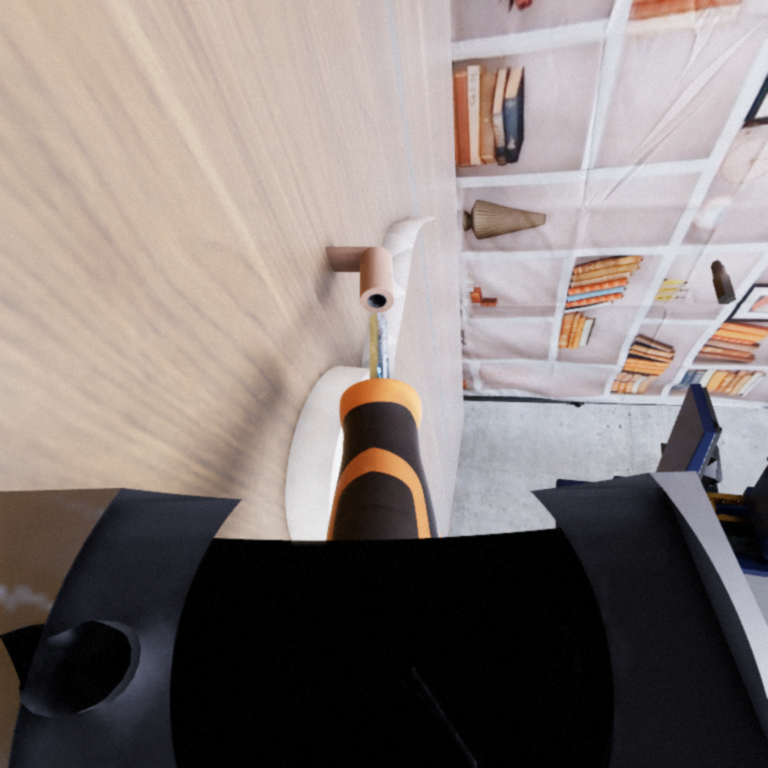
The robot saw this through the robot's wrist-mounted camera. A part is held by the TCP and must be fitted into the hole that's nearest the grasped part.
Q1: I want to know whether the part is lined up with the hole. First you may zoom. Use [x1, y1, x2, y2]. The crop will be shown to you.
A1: [320, 280, 430, 390]
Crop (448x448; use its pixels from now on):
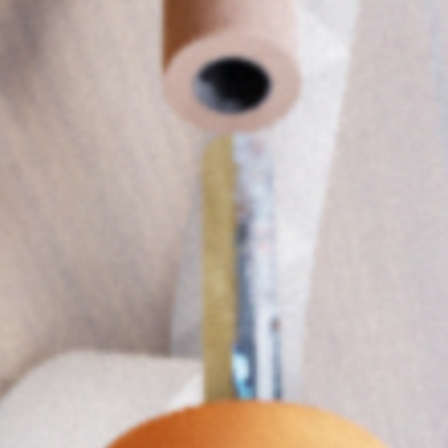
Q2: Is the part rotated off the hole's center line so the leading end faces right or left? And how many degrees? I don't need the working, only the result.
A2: 0 degrees
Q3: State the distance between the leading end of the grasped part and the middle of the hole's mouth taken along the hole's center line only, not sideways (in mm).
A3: 11.5 mm
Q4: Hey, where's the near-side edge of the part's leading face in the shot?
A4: [236, 132]
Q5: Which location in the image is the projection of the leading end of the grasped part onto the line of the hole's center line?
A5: [234, 156]
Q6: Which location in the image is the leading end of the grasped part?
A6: [236, 159]
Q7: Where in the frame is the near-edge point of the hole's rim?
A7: [231, 58]
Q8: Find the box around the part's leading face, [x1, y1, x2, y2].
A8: [201, 132, 272, 185]
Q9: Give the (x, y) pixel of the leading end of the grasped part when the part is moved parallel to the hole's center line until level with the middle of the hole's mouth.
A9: [235, 89]
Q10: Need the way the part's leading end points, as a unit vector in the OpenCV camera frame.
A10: [-0.03, -0.78, 0.63]
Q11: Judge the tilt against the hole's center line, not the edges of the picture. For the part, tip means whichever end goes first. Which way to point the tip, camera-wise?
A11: Toward the camera.
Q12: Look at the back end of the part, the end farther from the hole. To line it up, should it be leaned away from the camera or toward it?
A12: Away
